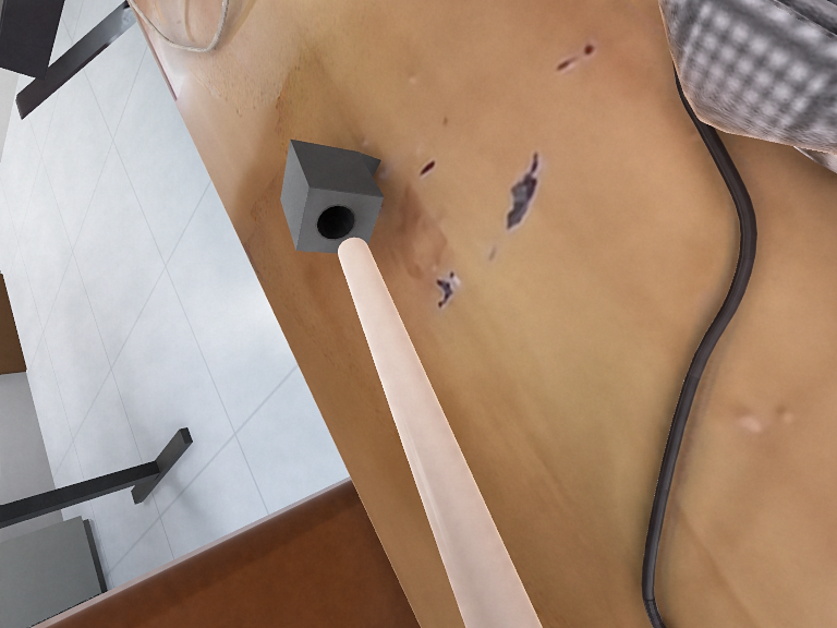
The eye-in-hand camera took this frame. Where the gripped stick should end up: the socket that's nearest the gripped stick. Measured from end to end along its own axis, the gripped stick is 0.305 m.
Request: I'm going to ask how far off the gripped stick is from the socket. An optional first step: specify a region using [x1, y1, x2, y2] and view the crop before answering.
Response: [250, 190, 420, 360]
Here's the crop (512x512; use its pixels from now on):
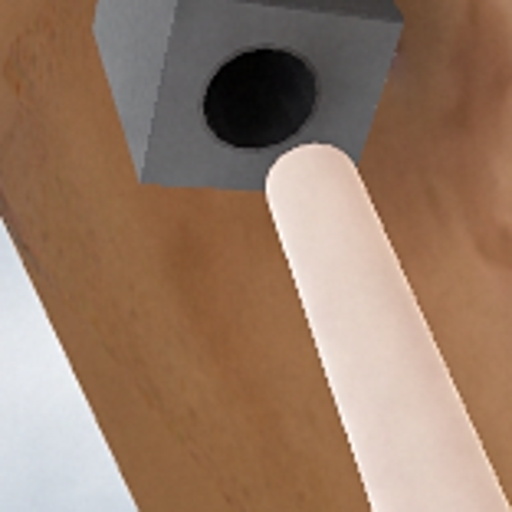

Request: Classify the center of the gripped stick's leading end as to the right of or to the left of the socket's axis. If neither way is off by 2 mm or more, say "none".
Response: none

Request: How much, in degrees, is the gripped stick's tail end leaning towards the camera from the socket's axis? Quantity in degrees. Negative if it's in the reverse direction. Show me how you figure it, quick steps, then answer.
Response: Leading end at [312, 185]
50 mm back along its center line: [430, 454]
If it were straight, that would be at [456, 510]
The difference has a component of 55.2 px nearer to the camera
At about 6.53 px/mm, that's 55.2 / 6.53 = 8.5 mm
Its tail end leans asin(8.5 / 50) = 10° that way, so its leading end points further from the camera
So: +10

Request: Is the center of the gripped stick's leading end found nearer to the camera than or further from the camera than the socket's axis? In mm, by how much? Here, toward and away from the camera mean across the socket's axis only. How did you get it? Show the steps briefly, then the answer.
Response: Leading end at [312, 185], socket at [260, 100]
Gap along the axis ≈ 15.6 mm
Pushed straight in, it lands at [278, 109]
Its miss has a component of 15.2 px further from the camera
Scale that way ≈ 6.77 px/mm
Offset = 15.2 / 6.77 = 2.2 mm
So: 2.2 mm further
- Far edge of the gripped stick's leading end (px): [327, 222]
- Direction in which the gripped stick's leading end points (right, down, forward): [-0.32, -0.58, 0.75]
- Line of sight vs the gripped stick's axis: 30°
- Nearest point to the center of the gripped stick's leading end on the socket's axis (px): [293, 176]
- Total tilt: 10°
